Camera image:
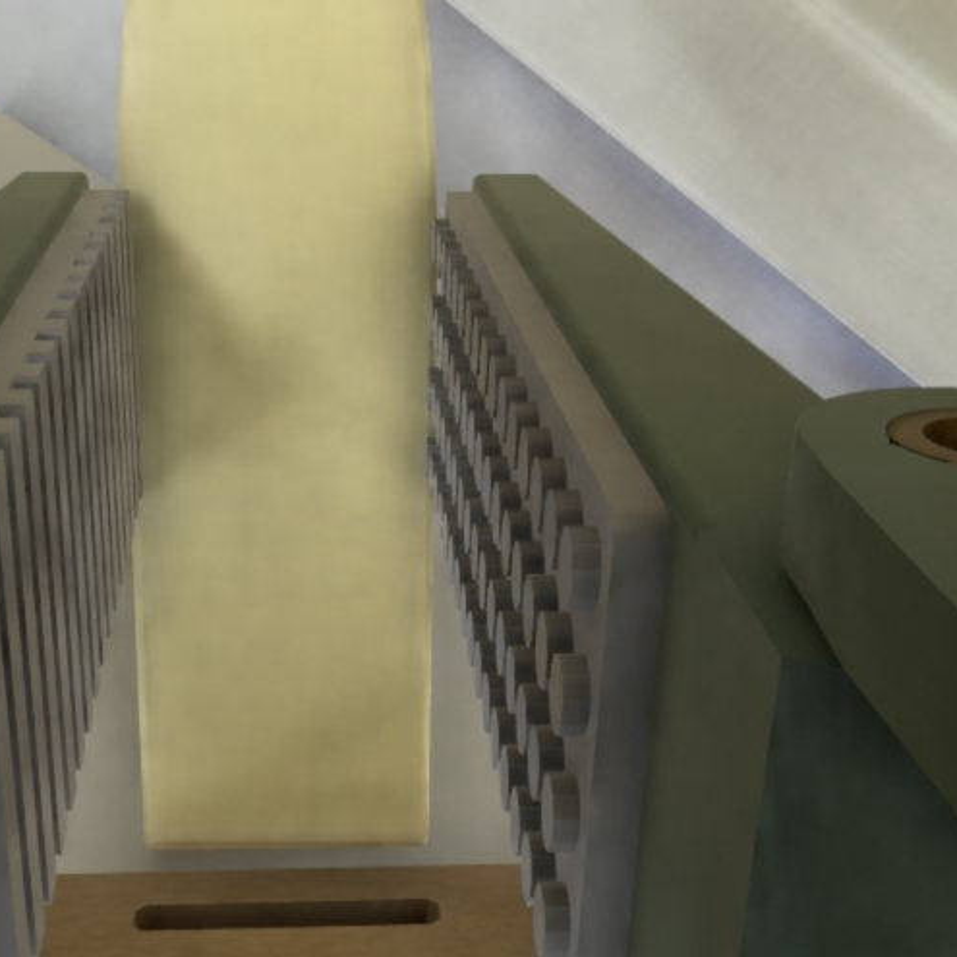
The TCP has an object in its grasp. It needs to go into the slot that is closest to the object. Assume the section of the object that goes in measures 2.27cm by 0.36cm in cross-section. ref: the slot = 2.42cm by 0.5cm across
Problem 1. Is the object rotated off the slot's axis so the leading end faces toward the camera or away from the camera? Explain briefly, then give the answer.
If it were straight, the object would be seen about 69° from end-on
It's seen about 72° from end-on
Its tail end leans 72 - 69 = 3° away from the camera, so its leading end points toward the camera
Final answer: Toward

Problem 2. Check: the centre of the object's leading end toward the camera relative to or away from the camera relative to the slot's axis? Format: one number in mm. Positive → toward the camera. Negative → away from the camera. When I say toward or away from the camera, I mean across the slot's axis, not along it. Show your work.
Leading end at (286, 845), slot at (286, 914)
Gap along the axis ≈ 4.6 mm
Pushed straight in, it lands at (288, 898)
Its miss has a component of 16.1 px away from the camera
Scale that way ≈ 5.0 px/mm
Offset = 16.1 / 5.0 = 3.2 mm
Final answer: -3.2

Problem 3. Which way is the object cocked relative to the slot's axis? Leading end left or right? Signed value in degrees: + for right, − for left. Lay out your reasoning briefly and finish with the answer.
Leading end at (286, 845)
50 mm back along its center line: (279, 188)
If it were straight, that would be at (266, 187)
The difference has a component of 13.3 px right
At about 13.98 px/mm, that's 13.3 / 13.98 = 1.0 mm
Its tail end leans asin(1.0 / 50) = 1° that way, so its leading end points left
Final answer: -1

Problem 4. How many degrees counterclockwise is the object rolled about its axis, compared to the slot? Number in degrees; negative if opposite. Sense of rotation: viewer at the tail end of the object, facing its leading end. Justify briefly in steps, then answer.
Across its leading end, its midline runs from (145, 848) to (426, 843)
Matched to the slot, that would run from (146, 846) to (427, 844)
So it's rolled about 2° counterclockwise
Final answer: 2

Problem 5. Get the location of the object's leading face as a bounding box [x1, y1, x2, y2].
[144, 836, 428, 855]

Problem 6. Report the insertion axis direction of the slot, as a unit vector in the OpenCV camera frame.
[0.02, 0.95, 0.31]

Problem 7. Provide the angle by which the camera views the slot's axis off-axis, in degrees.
66°

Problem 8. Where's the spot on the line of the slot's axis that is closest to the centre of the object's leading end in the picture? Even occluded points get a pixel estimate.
(285, 860)
